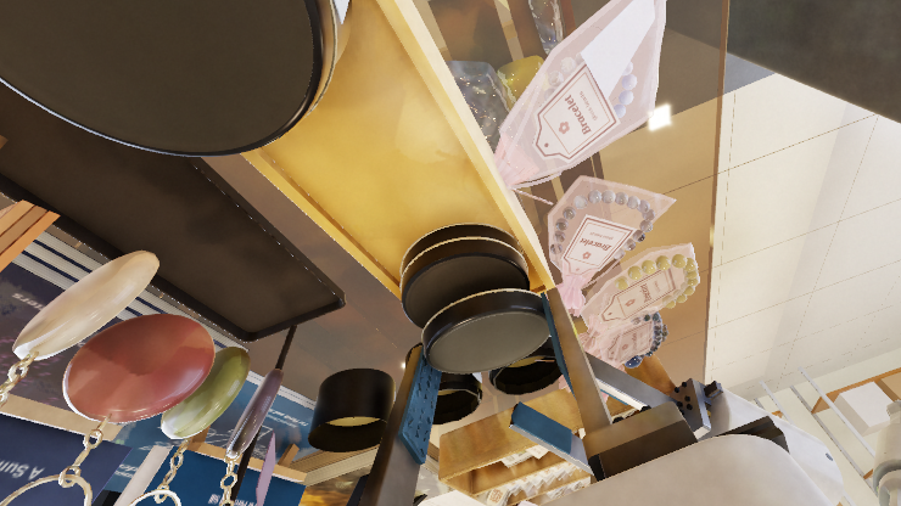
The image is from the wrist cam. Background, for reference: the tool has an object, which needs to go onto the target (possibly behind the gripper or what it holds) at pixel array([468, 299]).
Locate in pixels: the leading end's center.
[487, 326]

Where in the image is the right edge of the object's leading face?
[548, 311]

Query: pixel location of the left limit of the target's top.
[402, 311]

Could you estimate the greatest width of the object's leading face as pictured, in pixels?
131 px

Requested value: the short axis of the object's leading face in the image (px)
62 px

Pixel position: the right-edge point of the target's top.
[530, 288]

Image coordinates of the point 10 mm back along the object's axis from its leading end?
[491, 344]

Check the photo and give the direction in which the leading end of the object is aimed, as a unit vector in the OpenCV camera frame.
[-0.26, -0.68, 0.69]

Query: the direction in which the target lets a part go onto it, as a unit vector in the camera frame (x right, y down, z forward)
[-0.20, -0.59, 0.78]

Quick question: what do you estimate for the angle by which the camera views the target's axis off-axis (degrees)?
51.6 deg

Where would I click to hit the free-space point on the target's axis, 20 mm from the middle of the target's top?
[472, 333]

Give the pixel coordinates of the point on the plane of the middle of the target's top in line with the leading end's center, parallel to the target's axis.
[485, 315]

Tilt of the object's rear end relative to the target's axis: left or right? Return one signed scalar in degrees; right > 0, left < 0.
3.3

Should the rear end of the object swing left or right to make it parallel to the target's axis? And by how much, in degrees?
left, 3.3 deg

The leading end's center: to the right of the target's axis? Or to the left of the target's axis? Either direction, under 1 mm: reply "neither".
right

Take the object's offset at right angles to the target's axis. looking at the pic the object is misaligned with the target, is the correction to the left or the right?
to the left

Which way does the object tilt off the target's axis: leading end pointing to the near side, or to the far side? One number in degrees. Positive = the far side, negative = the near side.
-7.0

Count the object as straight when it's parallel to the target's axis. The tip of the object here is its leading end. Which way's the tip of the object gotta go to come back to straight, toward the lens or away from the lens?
Away

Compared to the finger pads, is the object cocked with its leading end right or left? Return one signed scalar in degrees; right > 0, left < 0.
0.3

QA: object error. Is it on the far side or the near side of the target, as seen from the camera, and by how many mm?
Far side, 16 mm

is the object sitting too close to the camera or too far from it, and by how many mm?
too far from the camera, 16 mm
